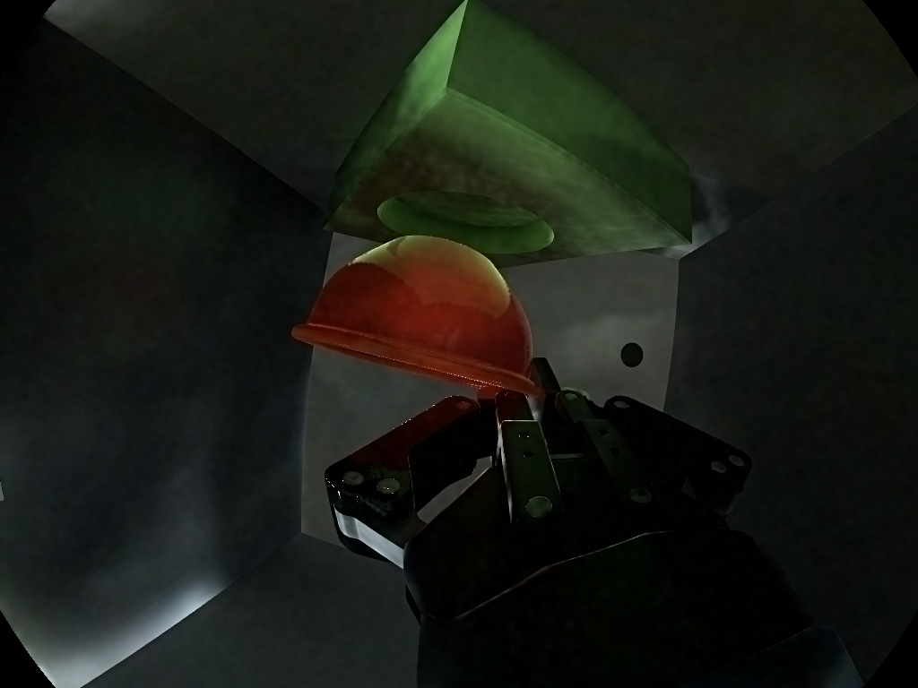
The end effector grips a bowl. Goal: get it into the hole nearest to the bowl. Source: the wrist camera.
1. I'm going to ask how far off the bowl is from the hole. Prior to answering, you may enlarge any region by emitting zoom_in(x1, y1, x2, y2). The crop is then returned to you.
zoom_in(290, 110, 620, 440)
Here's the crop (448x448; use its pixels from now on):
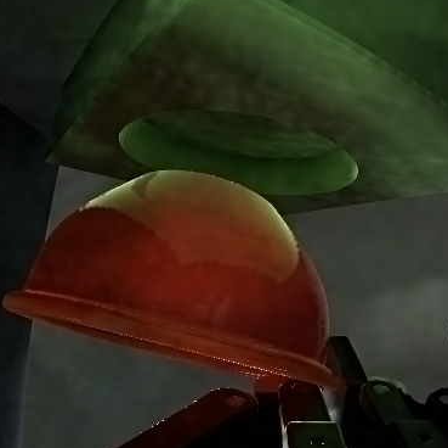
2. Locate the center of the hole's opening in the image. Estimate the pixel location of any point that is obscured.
(237, 160)
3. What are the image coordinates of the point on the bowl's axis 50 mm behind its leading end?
(169, 346)
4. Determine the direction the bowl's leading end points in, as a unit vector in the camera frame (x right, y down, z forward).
[0.23, -0.96, 0.13]
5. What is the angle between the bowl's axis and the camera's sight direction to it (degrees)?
70.3°
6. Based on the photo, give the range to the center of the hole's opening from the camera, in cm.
16.9 cm
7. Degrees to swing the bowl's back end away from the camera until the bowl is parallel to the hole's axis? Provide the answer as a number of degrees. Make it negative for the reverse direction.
6.9
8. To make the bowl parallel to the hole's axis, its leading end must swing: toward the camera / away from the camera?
Toward
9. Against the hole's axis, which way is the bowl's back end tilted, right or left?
Left
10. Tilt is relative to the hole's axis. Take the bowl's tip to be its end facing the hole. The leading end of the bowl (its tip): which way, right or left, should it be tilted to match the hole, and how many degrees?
Left, 5.3°
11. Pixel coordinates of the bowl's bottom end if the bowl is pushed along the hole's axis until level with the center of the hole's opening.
(213, 161)
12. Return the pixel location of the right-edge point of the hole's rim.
(352, 181)
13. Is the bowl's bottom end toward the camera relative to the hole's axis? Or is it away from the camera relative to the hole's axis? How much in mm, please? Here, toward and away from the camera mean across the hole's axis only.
Away, 5 mm
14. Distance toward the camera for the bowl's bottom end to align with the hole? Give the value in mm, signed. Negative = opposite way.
5
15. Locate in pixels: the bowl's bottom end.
(206, 202)
